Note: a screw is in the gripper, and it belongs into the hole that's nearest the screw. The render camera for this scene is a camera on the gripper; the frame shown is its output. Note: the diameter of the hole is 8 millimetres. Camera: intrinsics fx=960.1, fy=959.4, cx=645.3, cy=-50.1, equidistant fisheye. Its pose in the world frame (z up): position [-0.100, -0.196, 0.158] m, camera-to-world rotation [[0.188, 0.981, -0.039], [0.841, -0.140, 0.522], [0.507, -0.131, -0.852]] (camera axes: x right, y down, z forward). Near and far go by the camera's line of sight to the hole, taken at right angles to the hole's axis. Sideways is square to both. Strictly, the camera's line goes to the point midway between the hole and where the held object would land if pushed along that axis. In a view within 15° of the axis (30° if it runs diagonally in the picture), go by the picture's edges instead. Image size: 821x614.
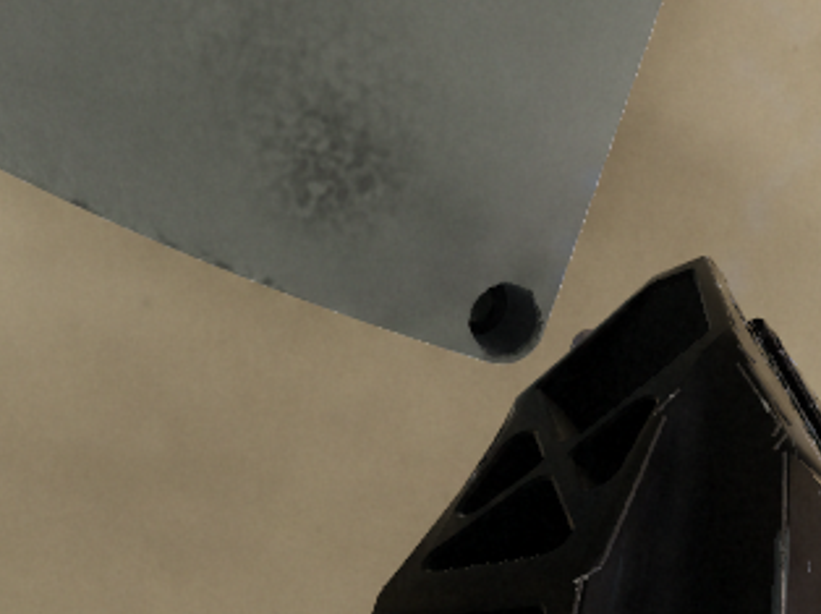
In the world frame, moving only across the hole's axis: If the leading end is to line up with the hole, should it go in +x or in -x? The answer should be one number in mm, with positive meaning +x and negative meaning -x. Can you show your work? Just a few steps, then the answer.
Move down in the image ≈ 1.4 mm, along [0.72, -0.69, 0.00]
Move away from the camera ≈ -5.0 mm, along [0.69, 0.72, 0.00]
x: 1.4 × 0.72 + -5.0 × 0.69 = -2.4 mm
So: -2.4
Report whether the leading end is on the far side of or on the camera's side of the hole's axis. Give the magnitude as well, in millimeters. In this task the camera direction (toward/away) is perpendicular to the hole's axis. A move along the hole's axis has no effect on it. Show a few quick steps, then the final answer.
Leading end at (584, 346), hole at (505, 319)
Gap along the axis ≈ 9.2 mm
Pushed straight in, it lands at (547, 328)
Its miss has a component of 40.5 px away from the camera
Scale that way ≈ 8.07 px/mm
Offset = 40.5 / 8.07 = 5.0 mm
So: Far side, 5.0 mm
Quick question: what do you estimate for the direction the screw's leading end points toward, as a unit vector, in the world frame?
[0.04, -0.07, -1.00]
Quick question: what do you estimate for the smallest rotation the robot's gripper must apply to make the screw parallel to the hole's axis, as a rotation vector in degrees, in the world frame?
[4, 2, 0]
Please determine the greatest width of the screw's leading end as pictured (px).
40 px
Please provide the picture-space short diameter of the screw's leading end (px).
34 px
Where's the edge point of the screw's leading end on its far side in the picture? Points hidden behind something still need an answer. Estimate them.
(600, 354)
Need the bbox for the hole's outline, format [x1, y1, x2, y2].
[470, 283, 539, 355]
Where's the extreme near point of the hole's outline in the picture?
(475, 303)
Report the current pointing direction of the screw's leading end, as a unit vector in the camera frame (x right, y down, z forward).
[-0.56, 0.18, 0.81]
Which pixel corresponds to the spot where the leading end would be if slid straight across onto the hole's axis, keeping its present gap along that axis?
(540, 338)
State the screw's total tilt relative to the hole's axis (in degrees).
5 deg
